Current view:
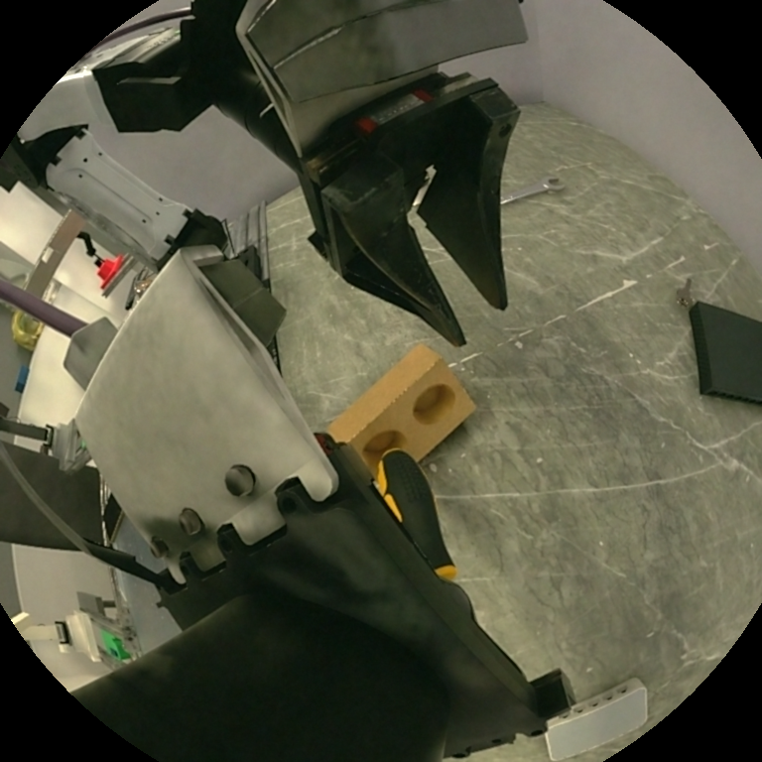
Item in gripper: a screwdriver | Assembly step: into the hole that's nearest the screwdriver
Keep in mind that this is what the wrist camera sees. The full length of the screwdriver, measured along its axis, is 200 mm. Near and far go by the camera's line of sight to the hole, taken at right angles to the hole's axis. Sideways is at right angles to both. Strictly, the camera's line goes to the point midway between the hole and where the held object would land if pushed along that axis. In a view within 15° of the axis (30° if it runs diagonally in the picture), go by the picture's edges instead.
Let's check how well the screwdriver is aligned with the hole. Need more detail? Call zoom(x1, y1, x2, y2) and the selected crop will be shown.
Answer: zoom(300, 400, 490, 590)
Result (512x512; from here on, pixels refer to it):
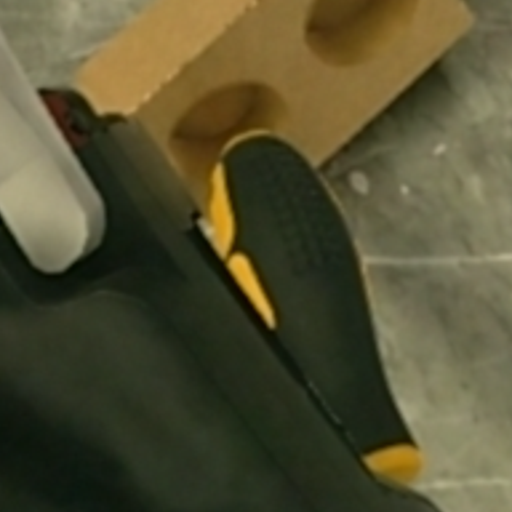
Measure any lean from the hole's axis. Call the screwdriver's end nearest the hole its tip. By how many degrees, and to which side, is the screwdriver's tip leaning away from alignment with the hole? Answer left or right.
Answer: 8 degrees, right
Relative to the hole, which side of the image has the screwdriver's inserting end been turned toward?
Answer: Right
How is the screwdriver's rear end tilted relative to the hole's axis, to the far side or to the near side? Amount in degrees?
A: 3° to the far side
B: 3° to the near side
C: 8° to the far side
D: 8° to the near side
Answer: A
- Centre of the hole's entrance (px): [229, 133]
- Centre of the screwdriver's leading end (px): [249, 152]
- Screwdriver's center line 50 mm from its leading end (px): [305, 294]
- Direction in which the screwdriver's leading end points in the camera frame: [-0.23, -0.49, 0.84]
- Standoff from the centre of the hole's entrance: 9 mm
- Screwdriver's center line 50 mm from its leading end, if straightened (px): [329, 275]
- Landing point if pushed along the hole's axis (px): [237, 132]
